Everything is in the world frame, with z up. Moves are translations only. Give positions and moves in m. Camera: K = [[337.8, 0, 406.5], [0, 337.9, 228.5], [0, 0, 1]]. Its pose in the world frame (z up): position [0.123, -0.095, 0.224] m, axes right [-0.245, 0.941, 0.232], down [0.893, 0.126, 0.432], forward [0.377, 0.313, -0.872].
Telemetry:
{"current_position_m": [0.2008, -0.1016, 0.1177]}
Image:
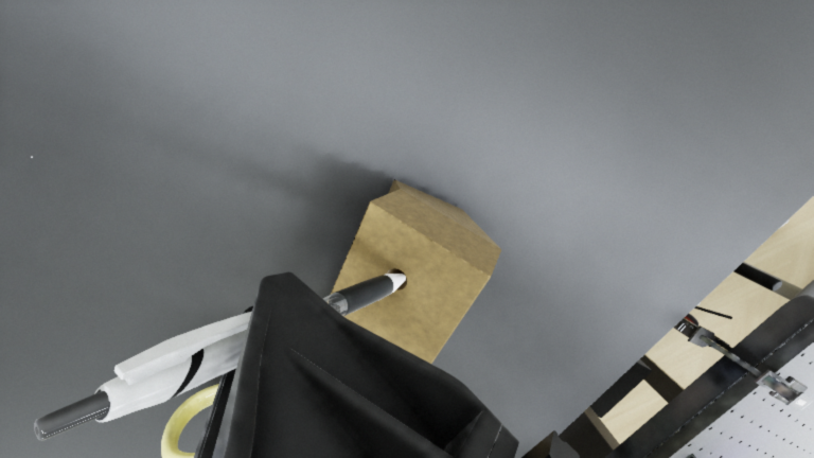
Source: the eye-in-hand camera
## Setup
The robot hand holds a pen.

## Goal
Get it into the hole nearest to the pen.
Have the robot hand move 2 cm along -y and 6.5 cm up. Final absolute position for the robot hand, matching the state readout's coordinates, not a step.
[0.2008, -0.1216, 0.1827]

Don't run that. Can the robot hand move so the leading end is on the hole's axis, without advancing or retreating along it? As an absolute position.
[0.2049, -0.1048, 0.1153]
